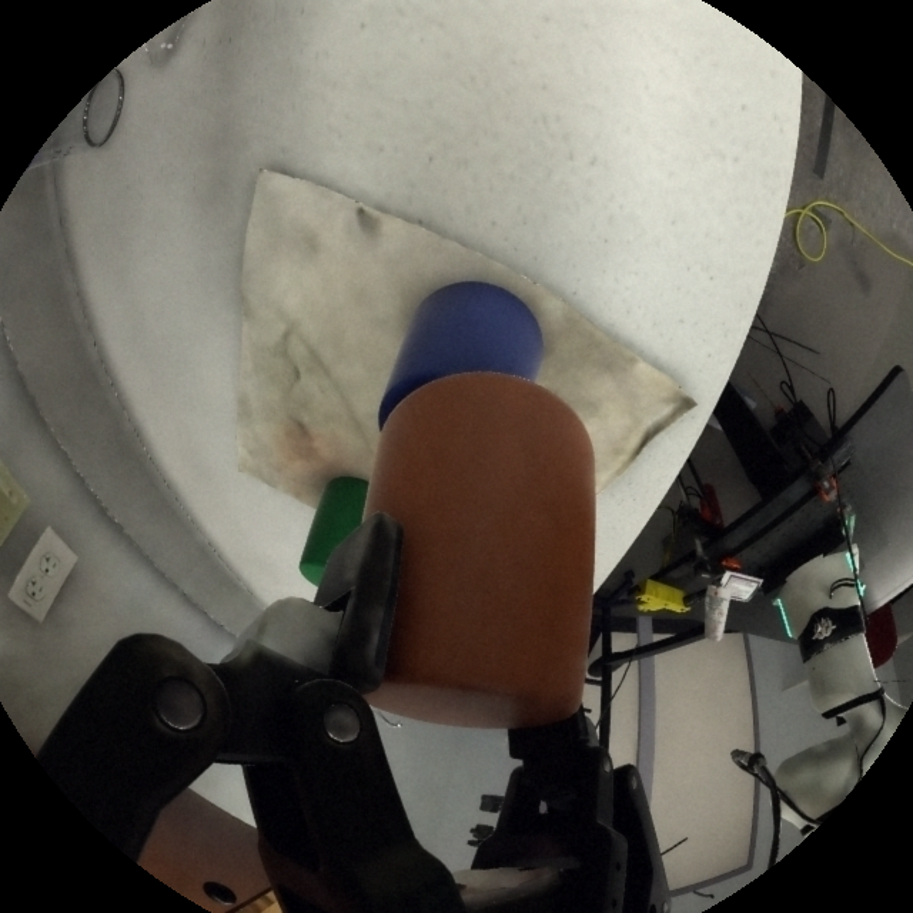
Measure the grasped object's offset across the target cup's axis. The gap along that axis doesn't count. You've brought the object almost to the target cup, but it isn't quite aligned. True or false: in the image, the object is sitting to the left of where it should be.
False
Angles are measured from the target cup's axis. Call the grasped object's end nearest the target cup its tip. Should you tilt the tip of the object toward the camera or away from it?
toward
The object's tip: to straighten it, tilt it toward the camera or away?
Toward, by 4.3°.
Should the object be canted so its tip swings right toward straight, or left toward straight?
Right
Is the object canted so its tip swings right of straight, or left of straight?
Left
